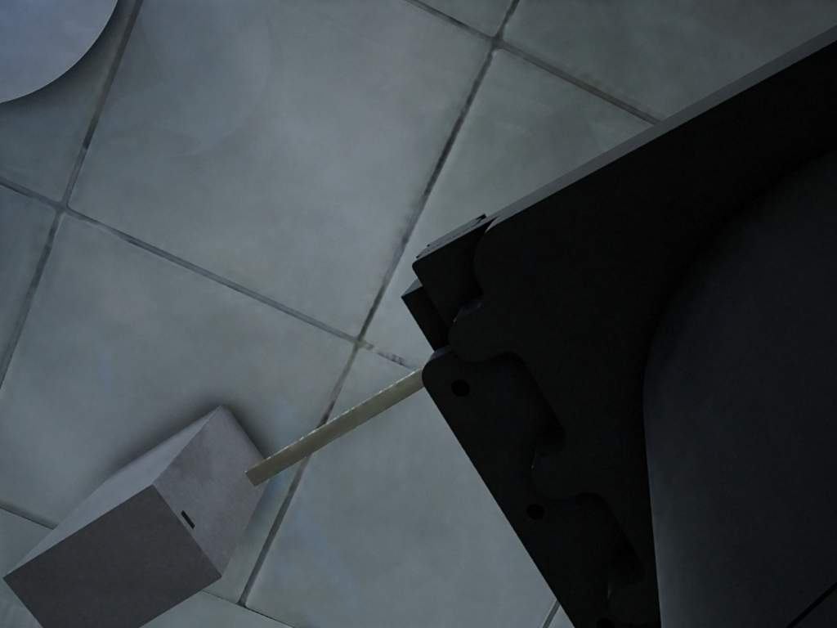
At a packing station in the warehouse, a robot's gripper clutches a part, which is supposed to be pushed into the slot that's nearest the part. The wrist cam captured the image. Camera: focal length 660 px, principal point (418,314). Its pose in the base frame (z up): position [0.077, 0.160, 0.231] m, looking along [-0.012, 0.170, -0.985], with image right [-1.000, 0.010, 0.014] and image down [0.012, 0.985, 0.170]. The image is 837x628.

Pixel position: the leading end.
(250,479)
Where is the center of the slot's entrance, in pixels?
(187,519)
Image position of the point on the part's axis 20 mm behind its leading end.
(313,441)
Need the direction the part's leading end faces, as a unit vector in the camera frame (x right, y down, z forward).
[-0.86, 0.51, 0.05]
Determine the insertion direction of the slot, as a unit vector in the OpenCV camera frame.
[-0.84, 0.53, 0.08]
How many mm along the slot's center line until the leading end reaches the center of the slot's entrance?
19.7 mm
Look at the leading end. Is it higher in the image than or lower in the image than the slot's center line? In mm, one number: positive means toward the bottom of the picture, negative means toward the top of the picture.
-0.5
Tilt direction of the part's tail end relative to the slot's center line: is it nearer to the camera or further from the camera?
Further
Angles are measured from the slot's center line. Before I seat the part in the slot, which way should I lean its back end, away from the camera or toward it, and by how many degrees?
Toward the camera, by 2 degrees.
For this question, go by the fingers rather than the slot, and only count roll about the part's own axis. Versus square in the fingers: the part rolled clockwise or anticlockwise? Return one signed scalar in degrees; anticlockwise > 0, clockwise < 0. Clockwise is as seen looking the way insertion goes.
0
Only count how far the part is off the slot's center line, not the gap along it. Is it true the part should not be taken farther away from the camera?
Yes
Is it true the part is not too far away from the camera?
No
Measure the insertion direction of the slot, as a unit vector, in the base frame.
[0.85, 0.53, 0.00]
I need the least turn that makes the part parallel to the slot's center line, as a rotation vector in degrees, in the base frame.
[-1, 1, 1]
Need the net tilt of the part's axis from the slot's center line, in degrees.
2
